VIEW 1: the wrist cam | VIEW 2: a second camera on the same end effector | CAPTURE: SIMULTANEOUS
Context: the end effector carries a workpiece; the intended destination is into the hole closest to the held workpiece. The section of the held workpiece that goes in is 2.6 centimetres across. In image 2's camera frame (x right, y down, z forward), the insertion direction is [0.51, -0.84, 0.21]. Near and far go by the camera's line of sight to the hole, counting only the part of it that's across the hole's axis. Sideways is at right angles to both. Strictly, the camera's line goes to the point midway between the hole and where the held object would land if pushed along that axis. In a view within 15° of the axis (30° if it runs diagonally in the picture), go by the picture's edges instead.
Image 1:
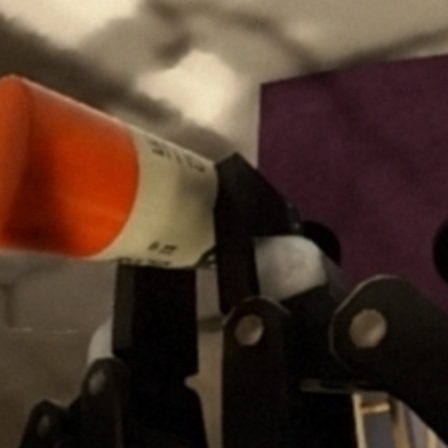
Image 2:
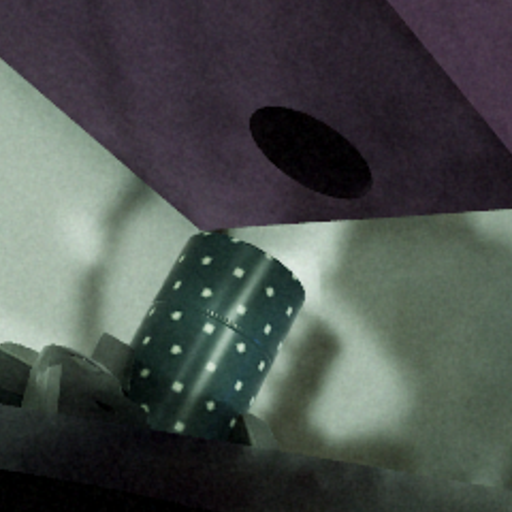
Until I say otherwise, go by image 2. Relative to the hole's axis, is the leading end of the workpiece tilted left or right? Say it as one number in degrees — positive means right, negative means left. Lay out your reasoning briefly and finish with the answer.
Leading end at (246, 269)
30 mm back along its center line: (177, 403)
If it were straight, that would be at (166, 399)
The difference has a component of 11.2 px right
At about 5.35 px/mm, that's 11.2 / 5.35 = 2.1 mm
Its tail end leans asin(2.1 / 30) = 4° that way, so its leading end points left
Final answer: -4
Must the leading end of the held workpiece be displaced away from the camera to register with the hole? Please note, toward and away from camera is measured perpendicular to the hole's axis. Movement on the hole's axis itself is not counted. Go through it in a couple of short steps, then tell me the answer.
Image 2: leading end at (246, 269), hole at (309, 155)
Image 1: leading end at (265, 232), hole at (303, 257)
Let g be the gap along the axis, d the offset away from image 2's camera, and s the offset to the right in image 2
s ≈ 1.3 mm
In image 2 it looks 24.7 mm out along the axis: 0.9 g + 0.44 d = 24.7
In image 1 it looks -2.4 mm across the axis (down is positive): -0.63 d + 0.78 s = -2.4
Solving: g = 24.8 mm, d = 5.4 mm
Final answer: No
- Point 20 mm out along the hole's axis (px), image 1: (281, 248)
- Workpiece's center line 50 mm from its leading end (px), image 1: (162, 206)
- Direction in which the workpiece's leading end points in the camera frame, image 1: [0.44, 0.13, 0.89]
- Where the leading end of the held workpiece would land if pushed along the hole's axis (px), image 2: (308, 168)
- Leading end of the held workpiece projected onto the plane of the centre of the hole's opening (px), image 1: (294, 246)
